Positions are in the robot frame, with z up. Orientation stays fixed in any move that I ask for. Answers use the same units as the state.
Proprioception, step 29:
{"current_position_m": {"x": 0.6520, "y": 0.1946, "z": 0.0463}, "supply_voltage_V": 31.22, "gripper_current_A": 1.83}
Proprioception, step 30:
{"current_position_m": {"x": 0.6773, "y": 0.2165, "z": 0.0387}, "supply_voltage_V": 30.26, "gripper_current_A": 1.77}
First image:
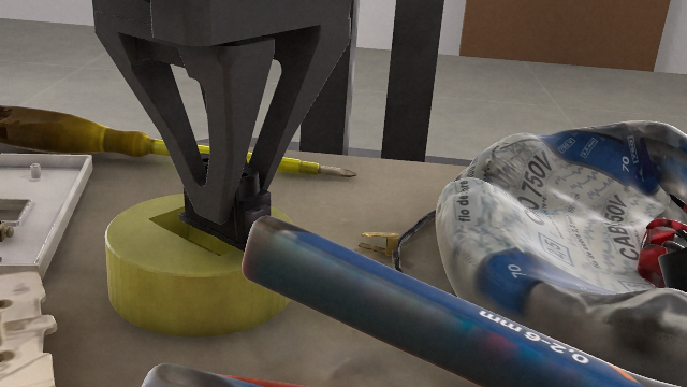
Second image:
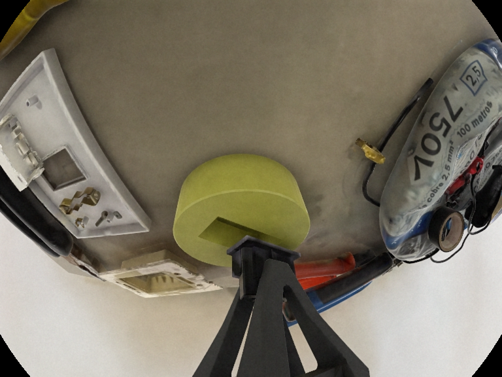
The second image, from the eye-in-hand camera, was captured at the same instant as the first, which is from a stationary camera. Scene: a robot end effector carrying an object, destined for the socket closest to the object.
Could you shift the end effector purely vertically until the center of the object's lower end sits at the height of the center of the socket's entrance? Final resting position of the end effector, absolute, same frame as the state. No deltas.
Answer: {"x": 0.6773, "y": 0.2165, "z": 0.0339}
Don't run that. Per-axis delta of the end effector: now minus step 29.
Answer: {"x": 0.0253, "y": 0.0219, "z": -0.0076}
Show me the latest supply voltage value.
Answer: 30.26 V
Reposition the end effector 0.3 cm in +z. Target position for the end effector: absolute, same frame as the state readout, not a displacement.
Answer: {"x": 0.6773, "y": 0.2165, "z": 0.0417}
